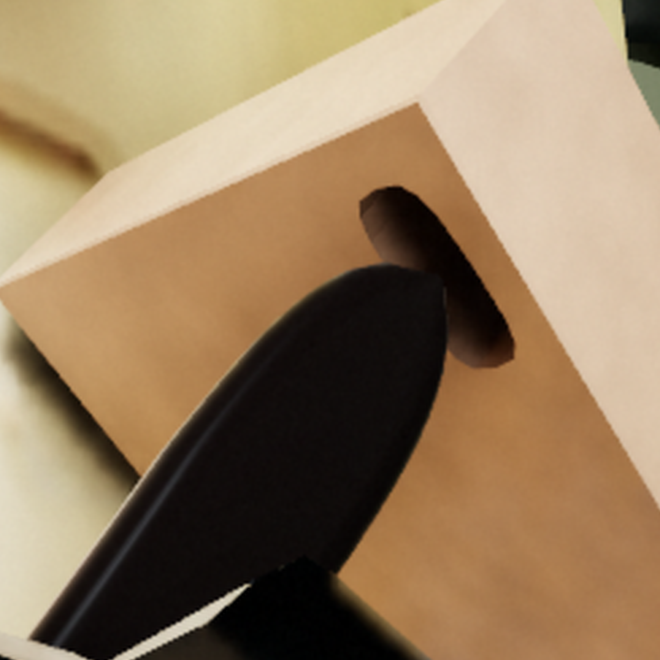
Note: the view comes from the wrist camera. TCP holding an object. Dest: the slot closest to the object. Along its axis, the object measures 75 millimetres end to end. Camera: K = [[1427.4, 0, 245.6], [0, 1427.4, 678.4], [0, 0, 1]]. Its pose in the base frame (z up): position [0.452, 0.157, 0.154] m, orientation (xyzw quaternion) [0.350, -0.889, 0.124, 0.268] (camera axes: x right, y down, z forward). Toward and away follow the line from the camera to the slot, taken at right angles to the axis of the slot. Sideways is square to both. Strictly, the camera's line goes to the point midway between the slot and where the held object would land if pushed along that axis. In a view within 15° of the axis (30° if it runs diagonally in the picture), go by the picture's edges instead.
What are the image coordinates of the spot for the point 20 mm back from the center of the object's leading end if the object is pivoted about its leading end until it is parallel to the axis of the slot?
(276, 459)

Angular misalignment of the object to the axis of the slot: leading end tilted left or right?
Left

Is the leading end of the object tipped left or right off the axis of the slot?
Left

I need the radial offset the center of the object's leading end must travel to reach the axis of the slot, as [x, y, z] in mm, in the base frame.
[-2.7, 0.0, -4.8]

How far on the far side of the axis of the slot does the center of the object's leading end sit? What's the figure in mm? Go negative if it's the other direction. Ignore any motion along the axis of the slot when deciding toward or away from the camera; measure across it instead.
-5.5

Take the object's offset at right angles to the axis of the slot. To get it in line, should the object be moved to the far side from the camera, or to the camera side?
To the far side from the camera, 5.5 mm.

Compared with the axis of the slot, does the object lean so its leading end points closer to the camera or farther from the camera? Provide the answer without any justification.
Closer

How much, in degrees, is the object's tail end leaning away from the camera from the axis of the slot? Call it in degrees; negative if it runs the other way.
3

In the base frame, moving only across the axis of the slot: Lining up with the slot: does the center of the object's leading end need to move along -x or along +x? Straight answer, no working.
-x

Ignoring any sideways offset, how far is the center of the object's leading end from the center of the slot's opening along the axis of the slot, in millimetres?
6.5 mm

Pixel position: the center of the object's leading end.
(418, 288)

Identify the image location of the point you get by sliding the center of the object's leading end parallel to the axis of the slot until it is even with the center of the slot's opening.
(460, 238)

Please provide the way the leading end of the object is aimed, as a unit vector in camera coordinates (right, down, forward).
[0.55, -0.75, 0.37]

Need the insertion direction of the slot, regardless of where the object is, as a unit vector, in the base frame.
[0.00, -1.00, 0.00]

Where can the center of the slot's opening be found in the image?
(437, 281)

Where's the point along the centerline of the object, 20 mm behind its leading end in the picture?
(279, 470)

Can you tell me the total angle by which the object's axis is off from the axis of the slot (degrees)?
3
